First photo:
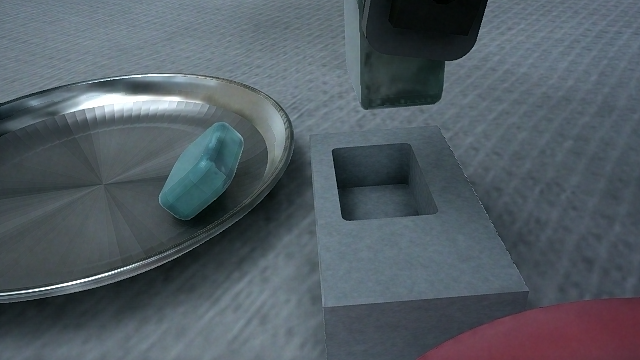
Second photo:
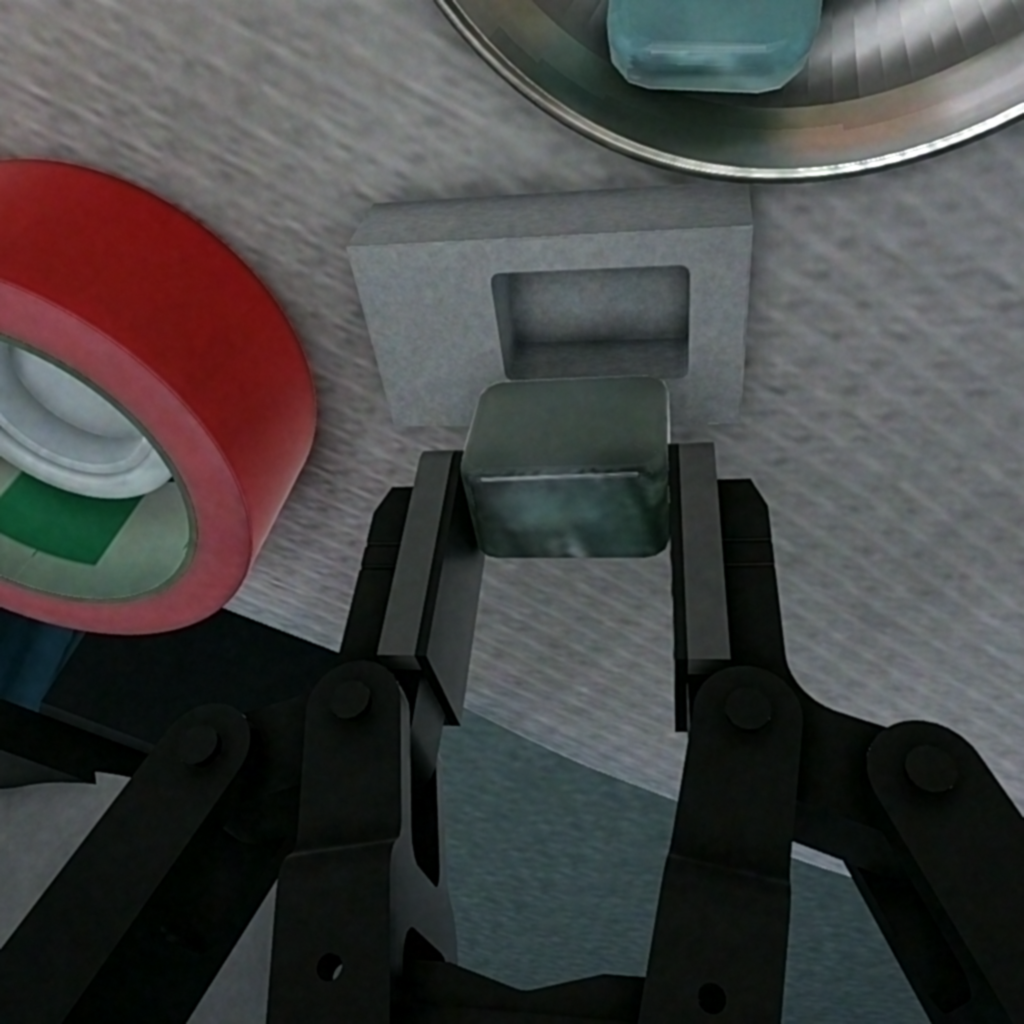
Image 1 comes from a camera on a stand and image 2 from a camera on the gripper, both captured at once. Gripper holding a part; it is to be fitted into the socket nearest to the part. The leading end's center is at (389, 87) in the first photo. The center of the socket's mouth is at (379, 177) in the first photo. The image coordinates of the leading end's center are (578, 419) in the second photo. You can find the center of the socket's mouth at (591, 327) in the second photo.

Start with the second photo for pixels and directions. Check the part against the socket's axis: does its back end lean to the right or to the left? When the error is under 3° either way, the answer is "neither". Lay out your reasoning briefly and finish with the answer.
Leading end at (578, 419)
20 mm back along its center line: (567, 496)
If it were straight, that would be at (565, 497)
The difference has a component of 1.5 px to the right
At about 6.49 px/mm, that's 1.5 / 6.49 = 0.2 mm
Its back end leans asin(0.2 / 20) = 1° that way, so its leading end points to the left
So: neither
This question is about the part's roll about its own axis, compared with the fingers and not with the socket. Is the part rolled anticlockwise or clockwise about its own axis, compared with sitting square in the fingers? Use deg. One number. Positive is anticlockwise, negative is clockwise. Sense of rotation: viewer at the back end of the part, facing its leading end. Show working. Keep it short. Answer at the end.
Across its leading end, its midline runs from (496, 422) to (663, 416)
Square in the fingers, that would run from (496, 421) to (663, 417)
So it's rolled about 1° anticlockwise
So: +1
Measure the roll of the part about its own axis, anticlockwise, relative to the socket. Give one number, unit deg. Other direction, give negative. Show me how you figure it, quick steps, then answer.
Across its leading end, its midline runs from (496, 422) to (663, 416)
Matched to the socket, that would run from (495, 421) to (663, 418)
So it's rolled about 1° anticlockwise
So: +1
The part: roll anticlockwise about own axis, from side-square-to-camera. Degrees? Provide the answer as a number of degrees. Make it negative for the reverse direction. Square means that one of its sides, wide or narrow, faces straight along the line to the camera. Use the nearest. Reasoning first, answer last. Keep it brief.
Across its leading end, its midline runs from (496, 422) to (663, 416)
Square to the camera, that would run from (495, 408) to (662, 431)
So it's rolled about 12° anticlockwise
So: +12
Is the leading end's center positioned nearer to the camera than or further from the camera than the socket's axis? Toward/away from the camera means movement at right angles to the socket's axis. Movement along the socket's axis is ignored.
Further
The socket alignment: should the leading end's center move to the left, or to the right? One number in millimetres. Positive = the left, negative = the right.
+0.3
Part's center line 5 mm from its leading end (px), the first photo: (390, 67)
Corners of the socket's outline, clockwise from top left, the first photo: (331, 148), (409, 142), (440, 214), (342, 221)
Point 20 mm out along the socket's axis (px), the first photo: (380, 111)
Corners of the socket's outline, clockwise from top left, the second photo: (489, 273), (690, 264), (688, 378), (505, 381)
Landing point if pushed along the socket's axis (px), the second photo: (591, 337)
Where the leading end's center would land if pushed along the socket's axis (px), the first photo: (387, 177)
